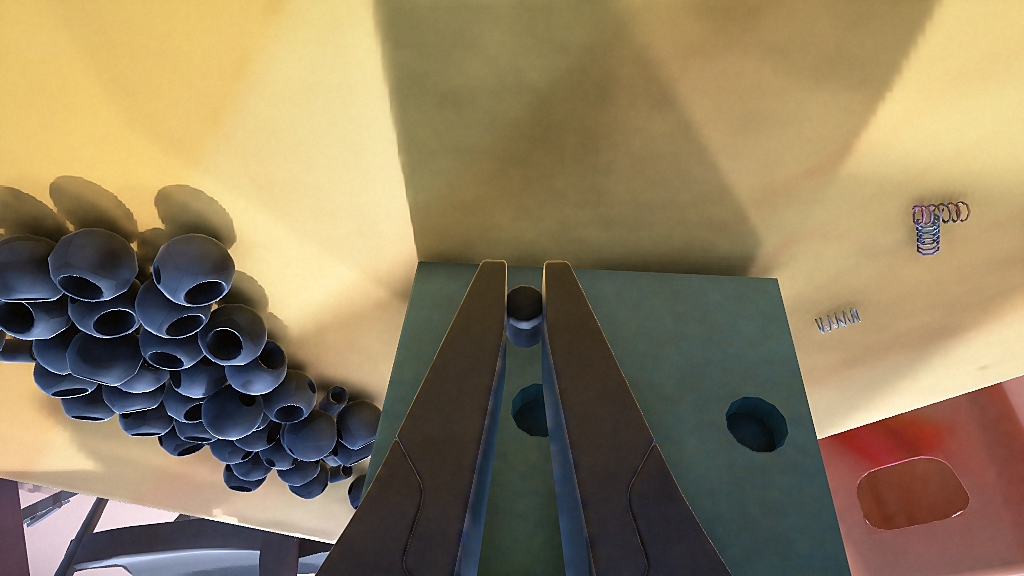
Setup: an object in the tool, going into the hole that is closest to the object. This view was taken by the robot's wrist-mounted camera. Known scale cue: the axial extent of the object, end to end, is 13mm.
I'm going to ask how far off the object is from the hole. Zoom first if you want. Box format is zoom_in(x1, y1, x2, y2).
zoom_in(400, 250, 650, 500)
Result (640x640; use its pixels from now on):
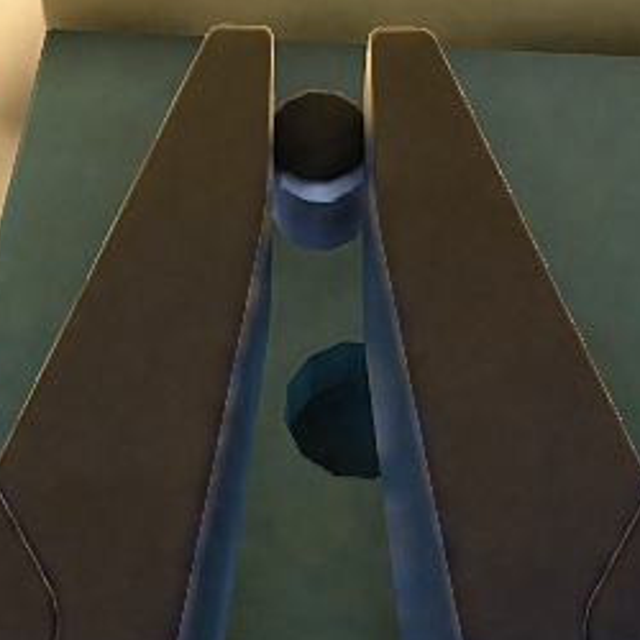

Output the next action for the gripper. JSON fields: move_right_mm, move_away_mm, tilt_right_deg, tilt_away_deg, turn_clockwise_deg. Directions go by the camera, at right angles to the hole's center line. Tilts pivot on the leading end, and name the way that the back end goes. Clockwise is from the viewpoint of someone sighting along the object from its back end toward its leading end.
{"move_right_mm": 3.1, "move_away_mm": -5.4, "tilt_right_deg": 0, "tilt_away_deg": 12, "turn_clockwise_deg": 0}

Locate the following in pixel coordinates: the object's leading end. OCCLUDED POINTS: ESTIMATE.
[321, 205]

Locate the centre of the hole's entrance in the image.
[358, 407]

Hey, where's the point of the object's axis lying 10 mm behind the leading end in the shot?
[319, 152]

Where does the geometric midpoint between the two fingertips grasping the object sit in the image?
[310, 68]

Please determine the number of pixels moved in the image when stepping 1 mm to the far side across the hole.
10.7

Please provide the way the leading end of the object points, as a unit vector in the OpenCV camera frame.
[0.04, 0.44, 0.90]

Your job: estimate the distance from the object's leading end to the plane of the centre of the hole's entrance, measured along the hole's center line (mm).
23.3 mm

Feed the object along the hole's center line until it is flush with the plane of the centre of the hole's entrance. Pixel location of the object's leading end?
[323, 351]

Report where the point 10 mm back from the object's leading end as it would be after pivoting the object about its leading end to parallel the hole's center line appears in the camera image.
[319, 126]
